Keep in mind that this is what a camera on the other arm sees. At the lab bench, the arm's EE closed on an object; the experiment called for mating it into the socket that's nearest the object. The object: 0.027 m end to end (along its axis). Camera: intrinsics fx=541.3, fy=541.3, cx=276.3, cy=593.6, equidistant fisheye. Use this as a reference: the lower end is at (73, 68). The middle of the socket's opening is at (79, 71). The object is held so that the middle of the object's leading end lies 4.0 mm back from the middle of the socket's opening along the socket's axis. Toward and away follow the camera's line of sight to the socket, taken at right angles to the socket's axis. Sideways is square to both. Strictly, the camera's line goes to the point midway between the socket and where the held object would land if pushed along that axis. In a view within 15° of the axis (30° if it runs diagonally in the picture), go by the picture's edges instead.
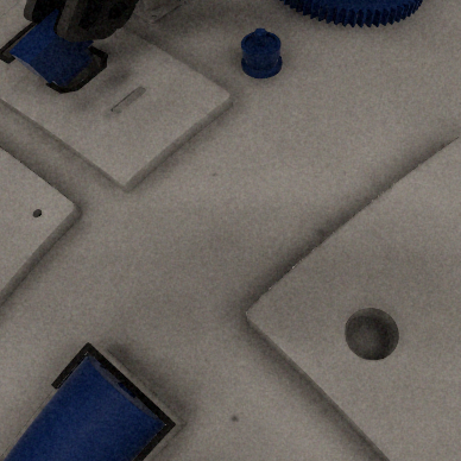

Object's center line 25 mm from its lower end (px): (43, 37)
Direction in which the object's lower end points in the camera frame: [0.08, -0.38, 0.92]
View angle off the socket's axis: 42°
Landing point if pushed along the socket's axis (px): (76, 74)

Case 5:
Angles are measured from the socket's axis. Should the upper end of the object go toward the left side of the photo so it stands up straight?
No

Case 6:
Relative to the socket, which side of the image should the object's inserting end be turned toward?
Left

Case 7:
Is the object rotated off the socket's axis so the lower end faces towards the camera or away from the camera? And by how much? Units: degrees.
Away, 1°

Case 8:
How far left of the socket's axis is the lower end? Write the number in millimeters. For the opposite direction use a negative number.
+1.5

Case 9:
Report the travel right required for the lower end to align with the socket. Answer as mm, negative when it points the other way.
+1.5
